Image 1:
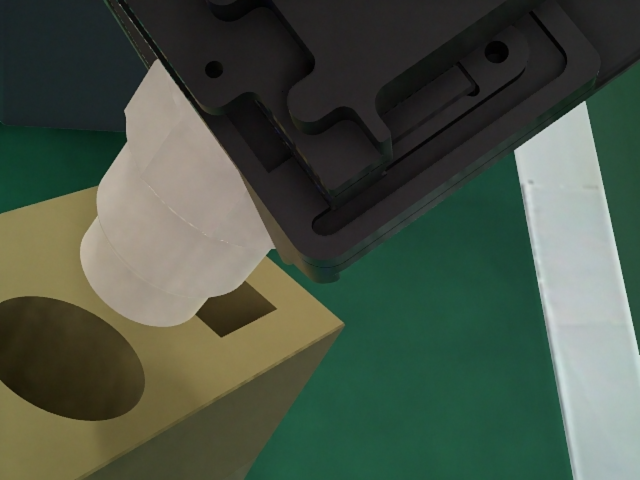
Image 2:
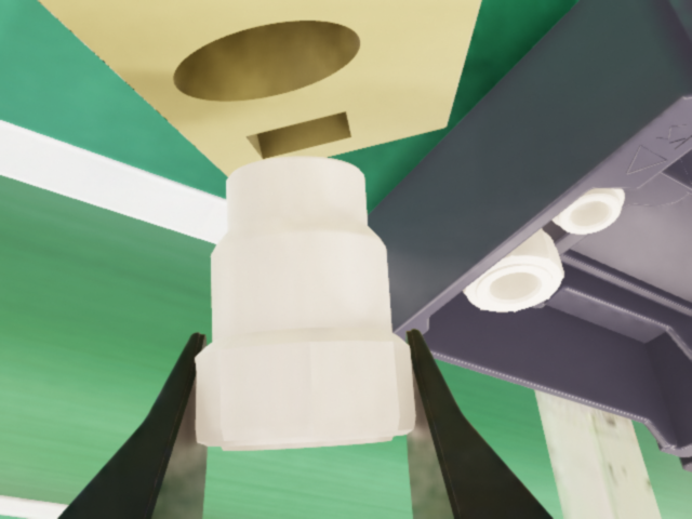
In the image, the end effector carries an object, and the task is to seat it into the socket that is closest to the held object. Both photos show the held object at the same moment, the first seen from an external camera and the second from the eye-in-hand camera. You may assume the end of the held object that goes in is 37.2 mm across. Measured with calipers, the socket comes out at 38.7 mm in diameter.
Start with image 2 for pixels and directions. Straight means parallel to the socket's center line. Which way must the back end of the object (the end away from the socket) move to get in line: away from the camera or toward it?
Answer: Away from the camera
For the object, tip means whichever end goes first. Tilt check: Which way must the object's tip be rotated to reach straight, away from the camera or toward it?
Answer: The tip must be rotated 6° toward the camera.
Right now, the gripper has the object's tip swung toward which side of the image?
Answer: Right
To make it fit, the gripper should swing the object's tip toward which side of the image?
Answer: Left
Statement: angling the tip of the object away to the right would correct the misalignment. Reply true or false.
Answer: false
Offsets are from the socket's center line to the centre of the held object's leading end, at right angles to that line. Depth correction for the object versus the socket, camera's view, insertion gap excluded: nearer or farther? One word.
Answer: nearer
